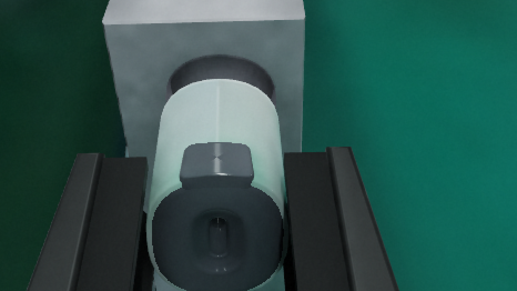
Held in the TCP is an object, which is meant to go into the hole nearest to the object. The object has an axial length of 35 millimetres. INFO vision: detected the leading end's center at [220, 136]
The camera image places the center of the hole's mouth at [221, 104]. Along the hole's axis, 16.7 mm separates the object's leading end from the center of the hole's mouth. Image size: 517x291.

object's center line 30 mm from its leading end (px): [218, 222]
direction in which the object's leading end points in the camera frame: [-0.05, -0.48, 0.88]
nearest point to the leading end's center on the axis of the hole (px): [219, 148]
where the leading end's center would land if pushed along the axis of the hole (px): [222, 92]

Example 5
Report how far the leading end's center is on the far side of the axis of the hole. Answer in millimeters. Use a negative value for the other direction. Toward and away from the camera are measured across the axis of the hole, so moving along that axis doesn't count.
-3.9

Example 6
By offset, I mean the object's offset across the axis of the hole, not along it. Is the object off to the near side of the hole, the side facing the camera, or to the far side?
near

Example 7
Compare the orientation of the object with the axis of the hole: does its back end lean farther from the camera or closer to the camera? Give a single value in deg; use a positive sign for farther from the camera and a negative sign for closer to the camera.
-8

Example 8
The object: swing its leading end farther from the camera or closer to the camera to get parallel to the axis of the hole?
closer

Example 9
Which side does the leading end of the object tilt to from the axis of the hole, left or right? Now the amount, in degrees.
left, 1 degree
